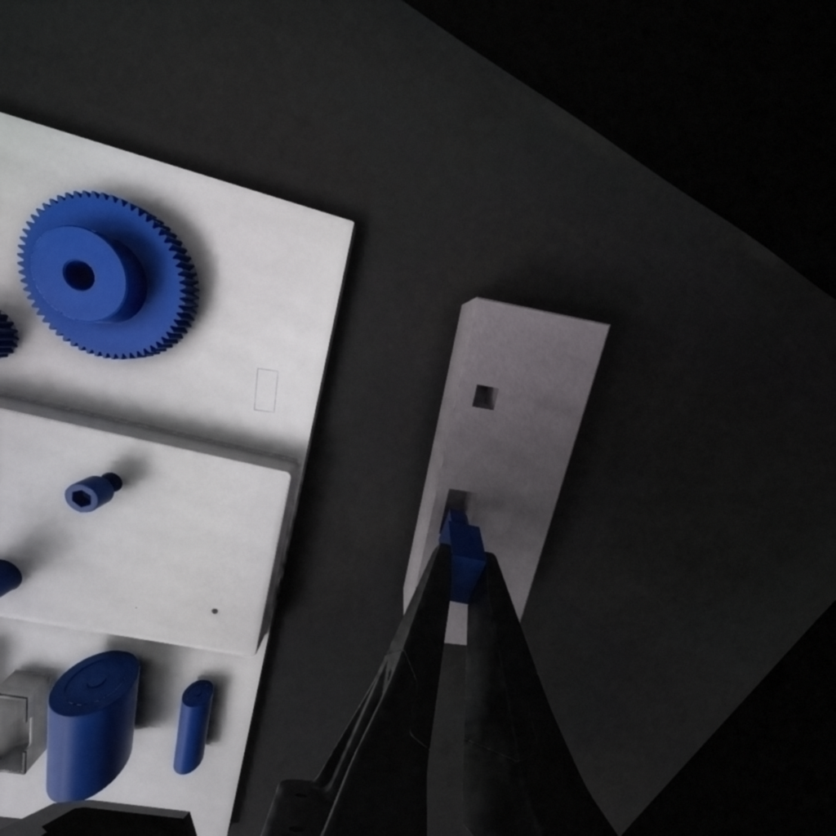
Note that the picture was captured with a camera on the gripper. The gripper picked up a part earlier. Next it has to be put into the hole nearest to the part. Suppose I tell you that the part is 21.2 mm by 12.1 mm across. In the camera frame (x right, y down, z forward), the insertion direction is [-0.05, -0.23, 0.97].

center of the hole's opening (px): (458, 513)
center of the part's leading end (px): (453, 526)
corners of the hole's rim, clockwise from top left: (449, 488), (477, 493), (467, 537), (438, 533)
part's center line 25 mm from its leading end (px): (460, 576)
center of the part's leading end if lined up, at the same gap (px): (461, 523)
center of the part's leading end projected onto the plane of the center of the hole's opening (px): (450, 515)
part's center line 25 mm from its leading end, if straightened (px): (464, 565)
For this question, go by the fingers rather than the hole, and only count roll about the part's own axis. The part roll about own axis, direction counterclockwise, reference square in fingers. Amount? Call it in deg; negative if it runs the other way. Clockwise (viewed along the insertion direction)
1.2
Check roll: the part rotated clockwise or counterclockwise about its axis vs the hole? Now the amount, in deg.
clockwise, 3.3°
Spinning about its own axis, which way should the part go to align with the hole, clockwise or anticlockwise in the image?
It should go anticlockwise.
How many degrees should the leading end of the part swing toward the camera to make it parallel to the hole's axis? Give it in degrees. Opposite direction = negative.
-9.2
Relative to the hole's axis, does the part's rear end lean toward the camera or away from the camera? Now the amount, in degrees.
away, 9.2°
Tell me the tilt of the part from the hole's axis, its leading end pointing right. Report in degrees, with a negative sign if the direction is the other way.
6.0
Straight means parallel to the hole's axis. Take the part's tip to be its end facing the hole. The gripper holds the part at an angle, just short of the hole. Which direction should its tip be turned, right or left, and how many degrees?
Left, 6.0 degrees
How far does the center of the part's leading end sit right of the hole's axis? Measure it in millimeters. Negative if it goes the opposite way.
-3.5
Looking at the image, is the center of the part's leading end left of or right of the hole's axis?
left
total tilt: 10.9°
